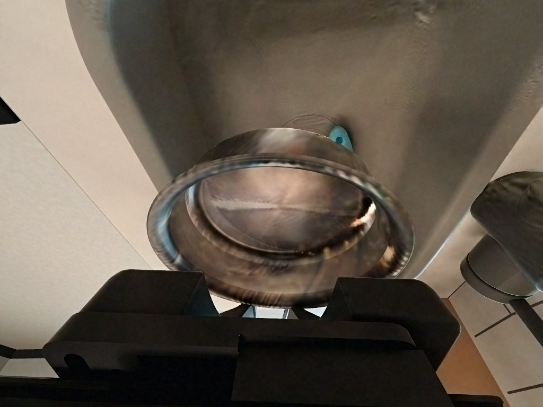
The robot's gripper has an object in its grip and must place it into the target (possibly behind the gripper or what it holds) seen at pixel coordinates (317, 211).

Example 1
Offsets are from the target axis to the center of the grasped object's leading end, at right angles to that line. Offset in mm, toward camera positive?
23.1 mm
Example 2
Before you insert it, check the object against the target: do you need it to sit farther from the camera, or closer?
Farther
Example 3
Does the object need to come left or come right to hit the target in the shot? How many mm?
Right, 20.6 mm
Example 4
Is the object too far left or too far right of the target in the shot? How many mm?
Left, 20.6 mm
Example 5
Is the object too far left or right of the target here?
left
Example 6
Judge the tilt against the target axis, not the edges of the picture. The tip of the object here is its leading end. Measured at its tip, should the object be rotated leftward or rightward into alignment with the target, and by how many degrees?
Leftward, 5°
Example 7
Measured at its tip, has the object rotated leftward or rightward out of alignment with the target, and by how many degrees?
Rightward, 5°
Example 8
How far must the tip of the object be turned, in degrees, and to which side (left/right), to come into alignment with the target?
5 degrees, left
